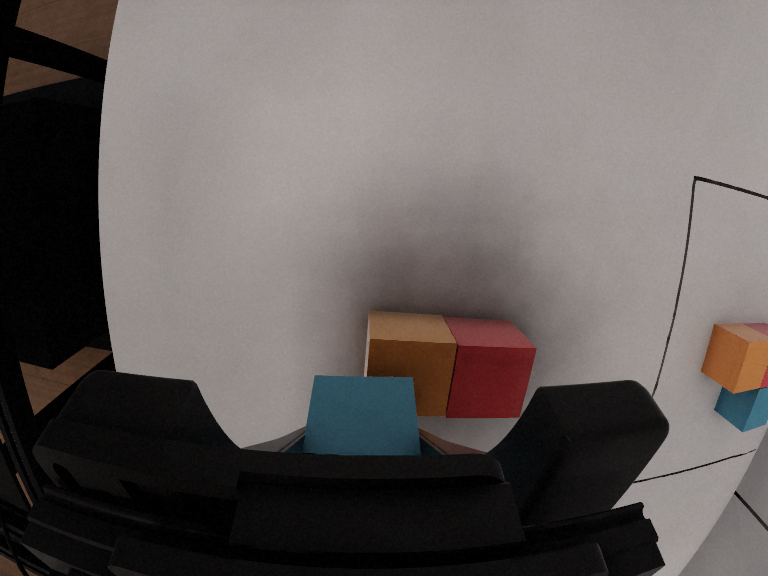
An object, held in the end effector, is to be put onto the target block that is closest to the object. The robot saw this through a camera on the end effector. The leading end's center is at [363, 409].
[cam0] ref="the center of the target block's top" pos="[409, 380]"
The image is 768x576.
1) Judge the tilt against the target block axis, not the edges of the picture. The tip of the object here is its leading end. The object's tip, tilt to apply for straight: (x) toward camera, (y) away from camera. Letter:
y
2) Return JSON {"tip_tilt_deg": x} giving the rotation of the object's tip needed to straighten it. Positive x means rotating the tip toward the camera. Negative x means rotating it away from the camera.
{"tip_tilt_deg": -14}
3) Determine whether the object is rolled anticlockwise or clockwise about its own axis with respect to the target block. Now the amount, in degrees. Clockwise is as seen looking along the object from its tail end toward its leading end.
4 degrees anticlockwise
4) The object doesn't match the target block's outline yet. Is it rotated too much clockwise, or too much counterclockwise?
It's rotated too much counterclockwise.
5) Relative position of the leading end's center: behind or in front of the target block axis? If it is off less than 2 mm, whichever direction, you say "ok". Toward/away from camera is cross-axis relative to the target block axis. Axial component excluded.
Behind
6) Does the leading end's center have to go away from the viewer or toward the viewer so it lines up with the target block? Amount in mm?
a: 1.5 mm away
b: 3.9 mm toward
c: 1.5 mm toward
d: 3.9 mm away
b
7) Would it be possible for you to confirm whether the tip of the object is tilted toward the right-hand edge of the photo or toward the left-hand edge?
It is tilted toward the right-hand edge.
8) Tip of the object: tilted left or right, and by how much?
Right by 2°
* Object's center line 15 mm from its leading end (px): [362, 435]
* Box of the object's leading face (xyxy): [314, 374, 412, 438]
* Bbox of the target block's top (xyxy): [363, 337, 457, 417]
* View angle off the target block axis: 29 degrees
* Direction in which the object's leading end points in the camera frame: [-0.02, -0.49, 0.87]
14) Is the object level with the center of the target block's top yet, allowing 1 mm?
No
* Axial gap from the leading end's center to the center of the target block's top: 15.3 mm
